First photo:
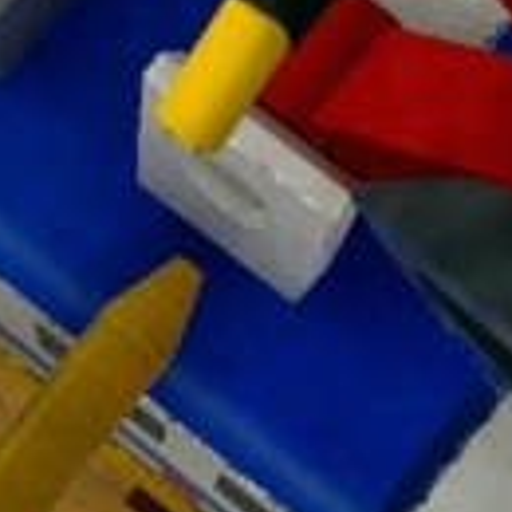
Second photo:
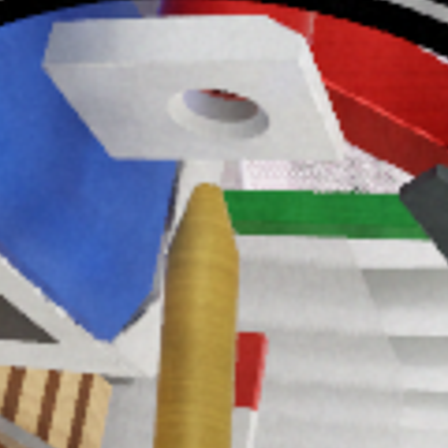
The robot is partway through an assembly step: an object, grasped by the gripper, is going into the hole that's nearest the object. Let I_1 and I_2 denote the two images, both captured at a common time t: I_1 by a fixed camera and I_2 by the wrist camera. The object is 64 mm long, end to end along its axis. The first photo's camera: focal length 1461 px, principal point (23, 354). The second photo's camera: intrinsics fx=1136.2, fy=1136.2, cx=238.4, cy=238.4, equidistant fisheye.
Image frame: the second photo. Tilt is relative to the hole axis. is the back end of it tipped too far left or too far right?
right
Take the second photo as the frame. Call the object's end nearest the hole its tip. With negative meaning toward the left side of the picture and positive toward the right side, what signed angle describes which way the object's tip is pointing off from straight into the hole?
-8°
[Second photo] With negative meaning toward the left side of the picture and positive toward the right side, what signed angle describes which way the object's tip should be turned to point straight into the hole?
+8°
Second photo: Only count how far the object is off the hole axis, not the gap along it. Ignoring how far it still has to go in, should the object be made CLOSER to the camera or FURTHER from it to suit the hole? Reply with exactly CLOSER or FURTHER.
CLOSER
